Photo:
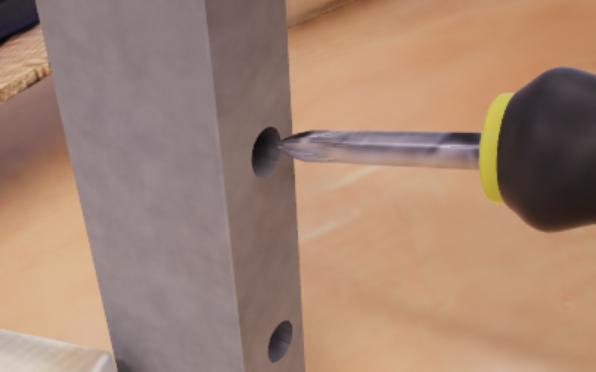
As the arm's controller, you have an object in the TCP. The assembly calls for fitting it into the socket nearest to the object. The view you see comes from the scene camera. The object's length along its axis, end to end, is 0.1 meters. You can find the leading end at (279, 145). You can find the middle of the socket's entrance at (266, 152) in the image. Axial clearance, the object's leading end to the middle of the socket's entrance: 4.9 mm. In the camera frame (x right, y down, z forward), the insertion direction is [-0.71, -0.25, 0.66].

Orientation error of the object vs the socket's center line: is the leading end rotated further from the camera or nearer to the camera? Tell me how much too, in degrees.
0°
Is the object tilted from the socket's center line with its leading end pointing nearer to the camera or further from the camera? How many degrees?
0°
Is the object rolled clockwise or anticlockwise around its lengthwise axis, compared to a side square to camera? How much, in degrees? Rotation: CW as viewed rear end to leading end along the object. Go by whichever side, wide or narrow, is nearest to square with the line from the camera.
Anticlockwise, 25°
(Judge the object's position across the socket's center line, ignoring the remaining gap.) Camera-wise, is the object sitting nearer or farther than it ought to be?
nearer
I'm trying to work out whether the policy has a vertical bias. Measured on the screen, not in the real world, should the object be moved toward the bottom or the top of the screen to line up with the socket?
Bottom
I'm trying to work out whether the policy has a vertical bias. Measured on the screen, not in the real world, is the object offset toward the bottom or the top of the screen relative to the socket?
Top
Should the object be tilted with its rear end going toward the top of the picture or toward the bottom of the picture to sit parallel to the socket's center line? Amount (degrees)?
Down, 8°
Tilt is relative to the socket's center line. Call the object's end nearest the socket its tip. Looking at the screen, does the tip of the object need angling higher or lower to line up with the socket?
Higher
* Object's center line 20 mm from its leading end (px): (384, 148)
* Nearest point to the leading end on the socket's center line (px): (288, 157)
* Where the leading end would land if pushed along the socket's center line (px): (257, 140)
